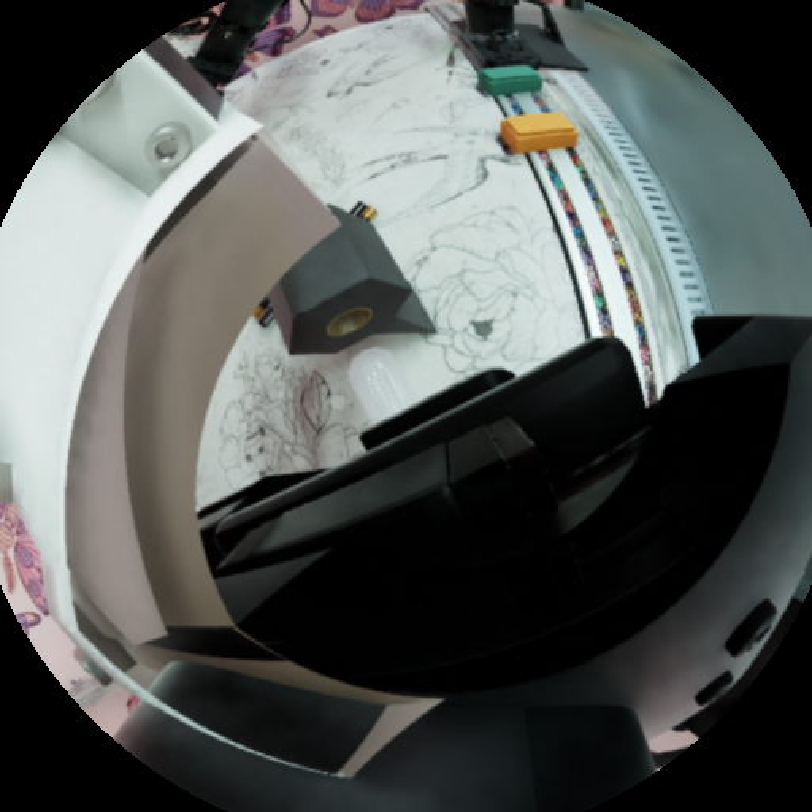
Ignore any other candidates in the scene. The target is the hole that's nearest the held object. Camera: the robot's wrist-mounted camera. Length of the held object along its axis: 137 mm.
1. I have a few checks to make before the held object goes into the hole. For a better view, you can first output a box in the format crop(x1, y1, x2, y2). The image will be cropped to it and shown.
crop(240, 220, 450, 430)
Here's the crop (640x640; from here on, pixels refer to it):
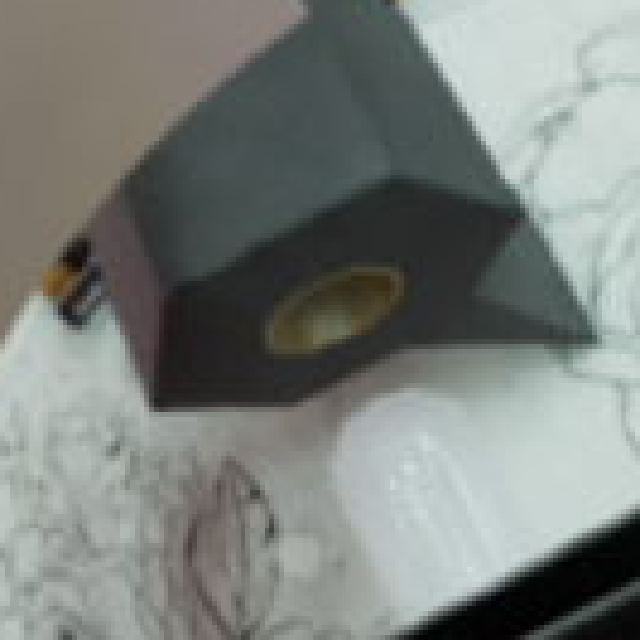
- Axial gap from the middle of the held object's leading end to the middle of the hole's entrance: 21.5 mm
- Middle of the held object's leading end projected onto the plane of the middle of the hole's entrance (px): (308, 258)
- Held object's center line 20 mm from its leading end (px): (454, 556)
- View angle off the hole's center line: 65°
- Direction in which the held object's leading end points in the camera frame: [-0.45, -0.89, -0.01]
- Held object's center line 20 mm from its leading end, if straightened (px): (450, 556)
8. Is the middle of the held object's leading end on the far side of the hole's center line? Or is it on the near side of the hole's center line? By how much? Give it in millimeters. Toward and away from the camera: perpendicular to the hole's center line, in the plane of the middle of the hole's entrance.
Near side, 17.9 mm
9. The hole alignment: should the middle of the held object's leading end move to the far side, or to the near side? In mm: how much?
Far side, 17.9 mm
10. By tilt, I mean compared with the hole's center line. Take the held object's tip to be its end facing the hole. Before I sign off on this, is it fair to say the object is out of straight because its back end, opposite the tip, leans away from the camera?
Yes
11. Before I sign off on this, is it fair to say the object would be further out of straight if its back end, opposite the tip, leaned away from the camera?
Yes
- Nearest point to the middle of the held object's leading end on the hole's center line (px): (395, 442)
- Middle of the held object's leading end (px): (377, 403)
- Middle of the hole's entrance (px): (333, 312)
